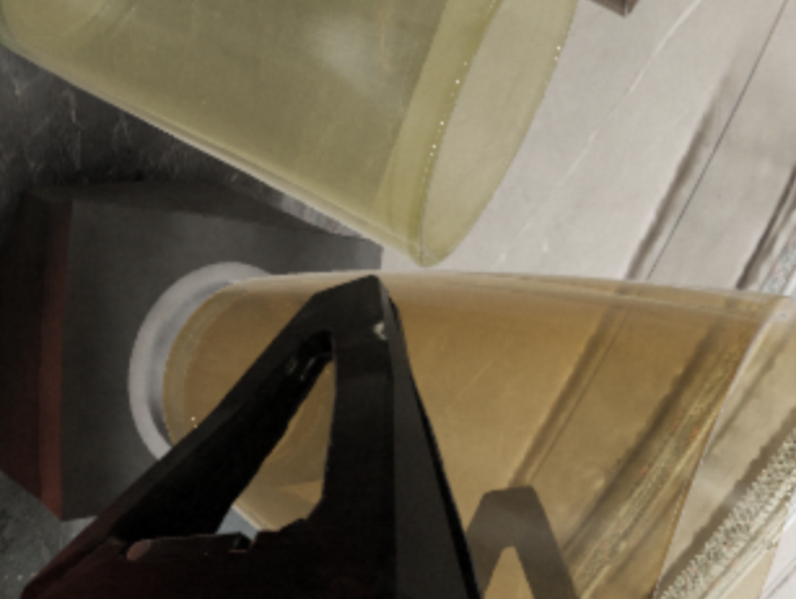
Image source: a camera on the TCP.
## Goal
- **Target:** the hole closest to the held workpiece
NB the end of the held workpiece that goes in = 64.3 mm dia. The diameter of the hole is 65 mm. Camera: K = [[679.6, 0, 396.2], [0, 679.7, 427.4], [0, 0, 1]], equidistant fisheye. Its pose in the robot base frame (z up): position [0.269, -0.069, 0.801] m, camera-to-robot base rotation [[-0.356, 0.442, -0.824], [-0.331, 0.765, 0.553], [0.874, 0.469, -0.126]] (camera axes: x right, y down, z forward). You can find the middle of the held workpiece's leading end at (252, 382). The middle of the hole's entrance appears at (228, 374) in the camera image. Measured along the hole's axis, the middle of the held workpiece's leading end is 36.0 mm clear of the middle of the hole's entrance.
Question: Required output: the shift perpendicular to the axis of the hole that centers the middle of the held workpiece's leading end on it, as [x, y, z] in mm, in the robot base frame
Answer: [-12.7, 5.1, 8.4]
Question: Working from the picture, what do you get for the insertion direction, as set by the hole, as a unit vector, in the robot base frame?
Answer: [-0.37, 0.44, -0.82]
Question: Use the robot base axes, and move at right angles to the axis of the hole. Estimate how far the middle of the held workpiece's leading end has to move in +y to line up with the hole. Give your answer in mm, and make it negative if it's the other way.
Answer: 5.1
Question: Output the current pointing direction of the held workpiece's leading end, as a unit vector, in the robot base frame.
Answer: [-0.40, 0.41, -0.82]
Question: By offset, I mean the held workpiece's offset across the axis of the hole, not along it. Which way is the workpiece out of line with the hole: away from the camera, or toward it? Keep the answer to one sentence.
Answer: It is out of line toward the camera.
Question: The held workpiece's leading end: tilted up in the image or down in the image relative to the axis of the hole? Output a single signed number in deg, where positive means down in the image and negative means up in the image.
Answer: -2
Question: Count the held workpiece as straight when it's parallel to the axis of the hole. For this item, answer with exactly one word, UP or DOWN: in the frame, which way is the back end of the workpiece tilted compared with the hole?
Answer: DOWN
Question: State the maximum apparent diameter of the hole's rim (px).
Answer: 187 px
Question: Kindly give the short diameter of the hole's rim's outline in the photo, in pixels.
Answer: 152 px
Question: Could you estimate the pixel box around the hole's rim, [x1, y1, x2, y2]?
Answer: [145, 280, 300, 464]
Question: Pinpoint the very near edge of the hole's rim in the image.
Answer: (149, 351)
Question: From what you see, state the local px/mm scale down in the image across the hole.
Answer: 2.9
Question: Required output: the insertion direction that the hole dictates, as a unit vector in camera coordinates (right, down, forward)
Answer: [-0.73, -0.21, 0.65]
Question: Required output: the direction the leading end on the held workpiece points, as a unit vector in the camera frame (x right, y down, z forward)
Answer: [-0.71, -0.25, 0.66]
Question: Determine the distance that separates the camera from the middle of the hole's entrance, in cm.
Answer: 23.8 cm
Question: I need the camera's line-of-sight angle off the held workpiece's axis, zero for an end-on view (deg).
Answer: 36°
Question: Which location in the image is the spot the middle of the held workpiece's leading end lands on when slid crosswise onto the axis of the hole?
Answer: (292, 392)
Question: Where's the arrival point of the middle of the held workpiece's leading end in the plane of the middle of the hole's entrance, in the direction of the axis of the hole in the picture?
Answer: (190, 365)
